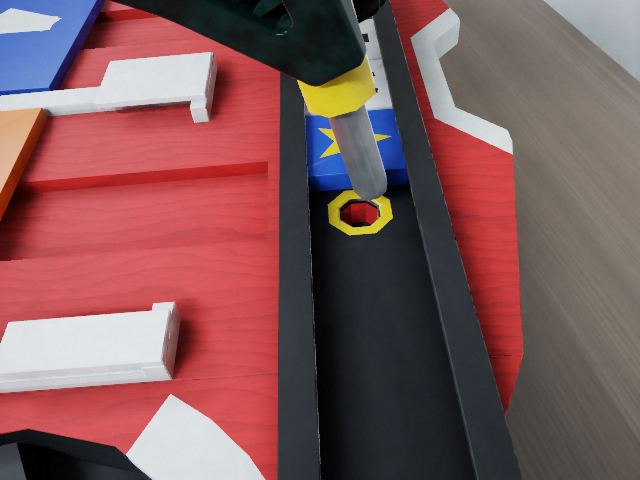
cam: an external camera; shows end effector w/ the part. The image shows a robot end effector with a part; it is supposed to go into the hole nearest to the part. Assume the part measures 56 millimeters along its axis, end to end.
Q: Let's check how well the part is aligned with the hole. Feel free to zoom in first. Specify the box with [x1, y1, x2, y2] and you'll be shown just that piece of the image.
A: [290, 70, 490, 270]
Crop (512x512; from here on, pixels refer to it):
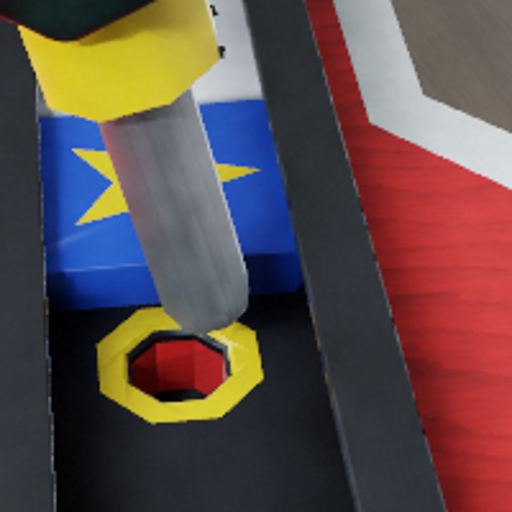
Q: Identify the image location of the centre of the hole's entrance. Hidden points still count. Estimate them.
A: x=178, y=361
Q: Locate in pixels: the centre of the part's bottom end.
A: x=212, y=311
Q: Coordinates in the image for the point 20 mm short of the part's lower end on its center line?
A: x=162, y=157
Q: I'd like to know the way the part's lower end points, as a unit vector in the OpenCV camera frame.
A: [0.30, 0.69, 0.66]
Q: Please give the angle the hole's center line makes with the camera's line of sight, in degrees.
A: 45
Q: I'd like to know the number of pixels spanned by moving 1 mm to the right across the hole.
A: 9.0
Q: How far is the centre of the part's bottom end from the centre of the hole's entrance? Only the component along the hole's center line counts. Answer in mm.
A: 10.0 mm
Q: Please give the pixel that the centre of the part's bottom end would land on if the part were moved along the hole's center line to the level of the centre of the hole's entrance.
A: x=212, y=378
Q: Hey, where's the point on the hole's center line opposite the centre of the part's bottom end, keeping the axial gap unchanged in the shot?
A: x=176, y=295
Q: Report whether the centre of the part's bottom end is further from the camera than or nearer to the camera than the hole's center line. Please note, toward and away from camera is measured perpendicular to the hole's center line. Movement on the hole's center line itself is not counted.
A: Nearer
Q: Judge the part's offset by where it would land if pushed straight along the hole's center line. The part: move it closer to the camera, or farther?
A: Farther
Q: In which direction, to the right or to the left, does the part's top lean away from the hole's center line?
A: Left
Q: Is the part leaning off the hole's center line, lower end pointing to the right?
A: Yes
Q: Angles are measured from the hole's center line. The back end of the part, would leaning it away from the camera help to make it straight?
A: No
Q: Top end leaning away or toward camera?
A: away
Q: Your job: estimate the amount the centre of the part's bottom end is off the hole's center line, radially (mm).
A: 4.6
